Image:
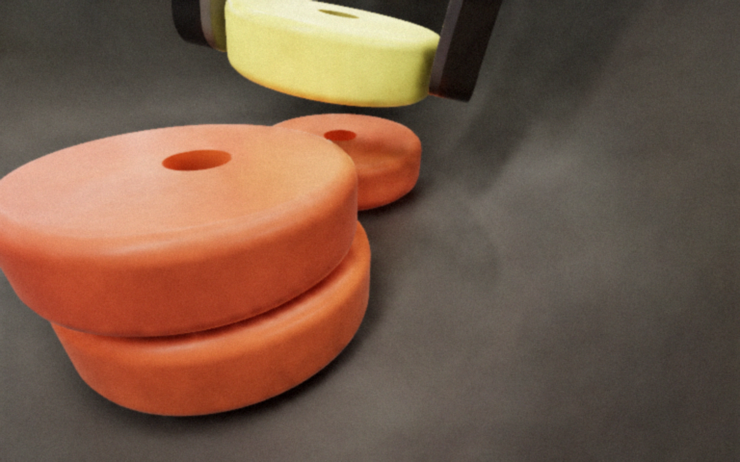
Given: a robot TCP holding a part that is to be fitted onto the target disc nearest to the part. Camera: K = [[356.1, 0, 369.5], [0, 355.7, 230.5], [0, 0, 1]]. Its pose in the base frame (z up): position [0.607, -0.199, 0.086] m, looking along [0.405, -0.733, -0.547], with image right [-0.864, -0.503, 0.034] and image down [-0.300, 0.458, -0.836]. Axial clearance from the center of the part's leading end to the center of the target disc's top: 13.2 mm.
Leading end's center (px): [333, 76]
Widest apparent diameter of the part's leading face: 203 px
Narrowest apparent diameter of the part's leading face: 50 px
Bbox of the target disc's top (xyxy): [258, 112, 419, 163]
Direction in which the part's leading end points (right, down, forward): [-0.17, 0.80, 0.58]
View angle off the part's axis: 77°
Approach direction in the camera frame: [-0.03, 0.84, 0.55]
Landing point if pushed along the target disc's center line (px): [334, 143]
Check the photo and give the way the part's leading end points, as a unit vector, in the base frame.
[0.14, 0.03, -0.99]
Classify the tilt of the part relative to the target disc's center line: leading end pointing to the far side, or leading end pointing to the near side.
Far side
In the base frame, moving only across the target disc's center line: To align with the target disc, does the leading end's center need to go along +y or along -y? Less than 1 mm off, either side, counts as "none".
-y
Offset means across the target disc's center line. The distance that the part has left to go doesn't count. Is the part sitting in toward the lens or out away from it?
in
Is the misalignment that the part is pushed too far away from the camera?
No
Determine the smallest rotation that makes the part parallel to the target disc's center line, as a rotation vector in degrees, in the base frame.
[-1, 8, 0]
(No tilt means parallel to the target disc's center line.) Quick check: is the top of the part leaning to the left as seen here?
No.
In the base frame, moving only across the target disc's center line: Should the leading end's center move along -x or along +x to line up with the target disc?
+x
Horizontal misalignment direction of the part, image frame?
left
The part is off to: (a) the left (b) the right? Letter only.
a
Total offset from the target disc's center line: 6.7 mm
